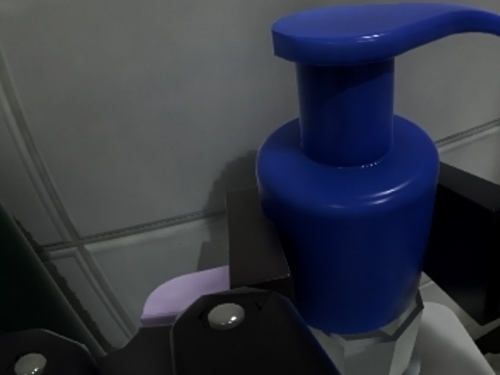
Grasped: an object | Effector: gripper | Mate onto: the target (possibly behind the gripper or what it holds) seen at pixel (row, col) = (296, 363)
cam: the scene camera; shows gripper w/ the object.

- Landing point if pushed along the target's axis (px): (347, 281)
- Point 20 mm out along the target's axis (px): (365, 227)
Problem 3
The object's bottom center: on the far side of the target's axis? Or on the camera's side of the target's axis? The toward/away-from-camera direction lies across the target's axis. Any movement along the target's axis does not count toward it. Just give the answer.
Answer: Far side
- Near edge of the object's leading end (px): (344, 336)
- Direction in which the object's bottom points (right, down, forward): [0.11, 0.90, 0.43]
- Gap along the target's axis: 3.0 mm
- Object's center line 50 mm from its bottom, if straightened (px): (335, 27)
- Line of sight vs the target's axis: 36°
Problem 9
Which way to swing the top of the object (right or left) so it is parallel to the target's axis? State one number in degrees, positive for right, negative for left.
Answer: -1
